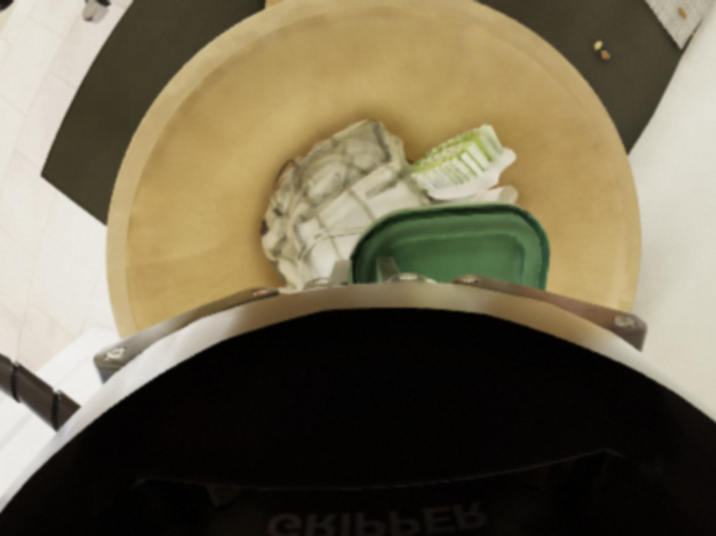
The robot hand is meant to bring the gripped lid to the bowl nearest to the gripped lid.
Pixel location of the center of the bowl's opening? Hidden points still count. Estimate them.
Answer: (407, 293)
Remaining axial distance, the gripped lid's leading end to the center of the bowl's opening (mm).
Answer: 9.2 mm
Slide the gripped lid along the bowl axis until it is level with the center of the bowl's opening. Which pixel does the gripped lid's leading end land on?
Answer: (445, 293)
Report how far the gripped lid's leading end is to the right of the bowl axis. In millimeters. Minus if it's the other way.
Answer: +19.6
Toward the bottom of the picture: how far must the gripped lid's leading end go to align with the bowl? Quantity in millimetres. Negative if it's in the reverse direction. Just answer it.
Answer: -0.8
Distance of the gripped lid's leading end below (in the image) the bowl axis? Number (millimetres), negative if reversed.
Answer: +0.8
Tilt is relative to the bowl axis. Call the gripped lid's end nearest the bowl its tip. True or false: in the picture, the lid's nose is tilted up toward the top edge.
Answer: True
